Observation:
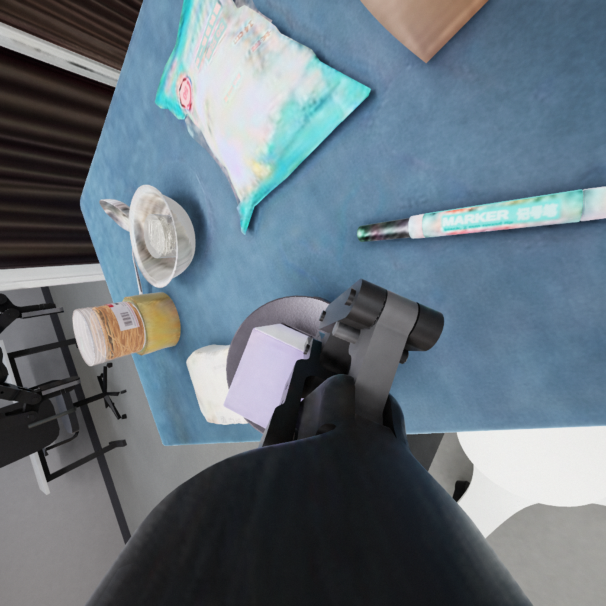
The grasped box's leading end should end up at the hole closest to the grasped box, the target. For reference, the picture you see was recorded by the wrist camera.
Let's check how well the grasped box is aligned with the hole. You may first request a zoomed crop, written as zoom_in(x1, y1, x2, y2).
zoom_in(200, 290, 370, 460)
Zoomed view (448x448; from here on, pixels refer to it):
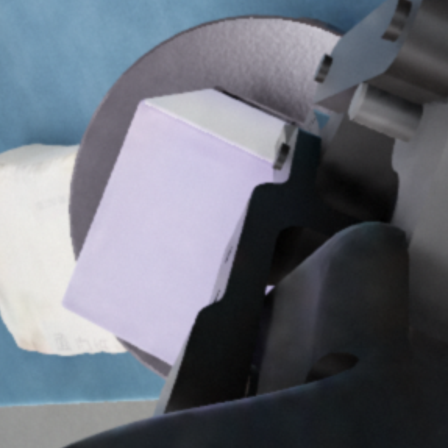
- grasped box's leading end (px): (253, 206)
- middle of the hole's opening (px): (257, 201)
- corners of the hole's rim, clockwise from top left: (215, 84), (373, 154), (301, 326), (139, 249)
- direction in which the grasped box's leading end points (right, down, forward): [0.23, 0.02, 0.97]
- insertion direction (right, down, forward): [0.04, 0.16, 0.99]
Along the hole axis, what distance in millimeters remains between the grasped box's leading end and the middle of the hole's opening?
Can't tell exactly from nearly end-on: roughly 0 to 16 mm. A look from the side would help.
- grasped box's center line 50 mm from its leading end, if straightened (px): (239, 222)
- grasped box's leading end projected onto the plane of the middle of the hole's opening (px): (255, 204)
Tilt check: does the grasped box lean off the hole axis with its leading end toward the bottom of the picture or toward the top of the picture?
up
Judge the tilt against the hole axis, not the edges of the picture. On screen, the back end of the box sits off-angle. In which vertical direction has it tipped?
Down
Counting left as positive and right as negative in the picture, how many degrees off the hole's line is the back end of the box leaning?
11°
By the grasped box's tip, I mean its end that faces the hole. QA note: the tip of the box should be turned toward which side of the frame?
Left
